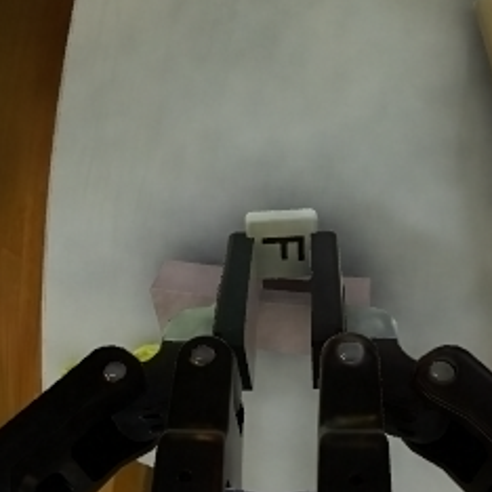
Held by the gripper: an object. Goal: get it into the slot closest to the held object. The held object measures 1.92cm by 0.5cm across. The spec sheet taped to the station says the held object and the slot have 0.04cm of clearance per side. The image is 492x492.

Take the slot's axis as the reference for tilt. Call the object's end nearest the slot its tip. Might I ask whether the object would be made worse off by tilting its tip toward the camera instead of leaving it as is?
Yes

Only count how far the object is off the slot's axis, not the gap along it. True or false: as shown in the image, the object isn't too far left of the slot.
False

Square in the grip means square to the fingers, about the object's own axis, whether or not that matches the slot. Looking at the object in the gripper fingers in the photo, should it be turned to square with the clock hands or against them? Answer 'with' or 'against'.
with

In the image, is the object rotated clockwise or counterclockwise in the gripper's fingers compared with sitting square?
counterclockwise

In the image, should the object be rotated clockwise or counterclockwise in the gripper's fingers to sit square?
clockwise

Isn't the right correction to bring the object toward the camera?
No

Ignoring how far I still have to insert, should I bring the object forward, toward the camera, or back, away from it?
I should bring it back.

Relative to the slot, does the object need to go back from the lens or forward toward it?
Back from the lens, 5.9 mm.

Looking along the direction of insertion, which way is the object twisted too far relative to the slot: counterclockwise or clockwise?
counterclockwise

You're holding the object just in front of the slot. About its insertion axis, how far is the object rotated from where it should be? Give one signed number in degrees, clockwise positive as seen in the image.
-14°

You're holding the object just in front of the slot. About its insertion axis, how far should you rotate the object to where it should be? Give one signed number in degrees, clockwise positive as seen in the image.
+14°
